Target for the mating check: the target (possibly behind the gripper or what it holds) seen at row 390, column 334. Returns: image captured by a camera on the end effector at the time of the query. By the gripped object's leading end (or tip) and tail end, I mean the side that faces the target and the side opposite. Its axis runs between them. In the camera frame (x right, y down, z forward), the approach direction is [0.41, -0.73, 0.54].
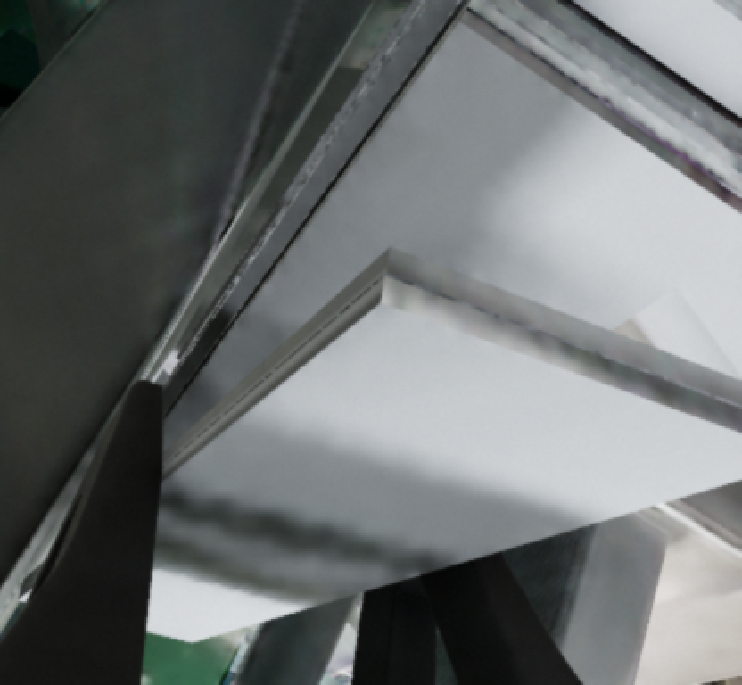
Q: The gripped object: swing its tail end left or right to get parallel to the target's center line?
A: left
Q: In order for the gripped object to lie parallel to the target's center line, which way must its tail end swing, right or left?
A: left
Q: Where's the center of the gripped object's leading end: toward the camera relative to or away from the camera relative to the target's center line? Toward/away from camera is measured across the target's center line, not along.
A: toward
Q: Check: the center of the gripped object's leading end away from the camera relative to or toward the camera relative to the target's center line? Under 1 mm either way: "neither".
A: toward
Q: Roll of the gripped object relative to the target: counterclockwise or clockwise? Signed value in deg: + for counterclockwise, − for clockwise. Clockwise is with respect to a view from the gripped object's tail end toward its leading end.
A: -3
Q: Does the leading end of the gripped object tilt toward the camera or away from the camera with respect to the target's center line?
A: toward
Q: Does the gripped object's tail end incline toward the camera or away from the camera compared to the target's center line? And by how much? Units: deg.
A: away, 7°
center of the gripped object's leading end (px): (243, 531)
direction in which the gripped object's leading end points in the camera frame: [0.17, -0.89, 0.43]
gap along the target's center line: 28.1 mm
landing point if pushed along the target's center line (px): (324, 374)
